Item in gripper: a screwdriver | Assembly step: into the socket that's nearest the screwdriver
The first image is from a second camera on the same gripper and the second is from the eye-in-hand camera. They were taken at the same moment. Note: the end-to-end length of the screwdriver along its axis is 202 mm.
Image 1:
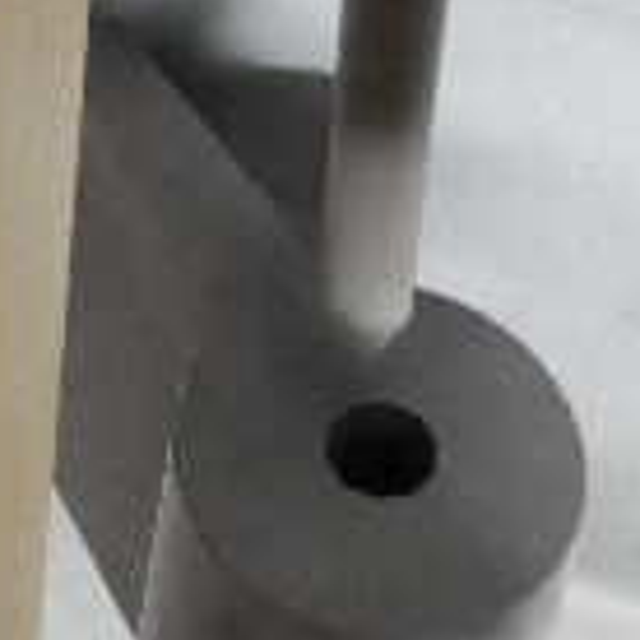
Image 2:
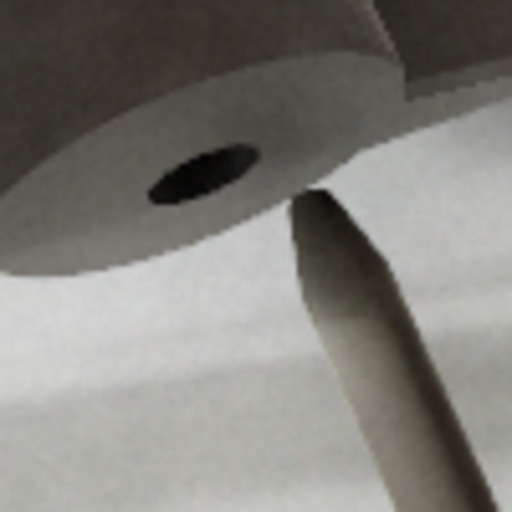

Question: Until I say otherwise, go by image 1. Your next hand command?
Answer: Tilt the screwdriver's rear end 16 deg away from the viewer, pivoting on its leading end. Shift the screwdriver 3 mm to the right and 6 mm toward the viewer. Then slide it straight in.
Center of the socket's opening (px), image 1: (382, 449)
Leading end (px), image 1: (361, 337)
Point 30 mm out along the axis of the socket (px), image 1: (448, 149)
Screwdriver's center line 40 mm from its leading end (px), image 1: (393, 61)
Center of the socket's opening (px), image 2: (205, 175)
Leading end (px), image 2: (310, 202)
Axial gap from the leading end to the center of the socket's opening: 3 mm
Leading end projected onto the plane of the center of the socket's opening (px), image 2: (289, 162)
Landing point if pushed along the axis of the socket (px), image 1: (355, 363)

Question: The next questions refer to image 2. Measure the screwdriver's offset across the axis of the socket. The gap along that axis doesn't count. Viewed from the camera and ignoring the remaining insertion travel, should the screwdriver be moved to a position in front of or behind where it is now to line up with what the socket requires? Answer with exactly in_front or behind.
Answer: in_front
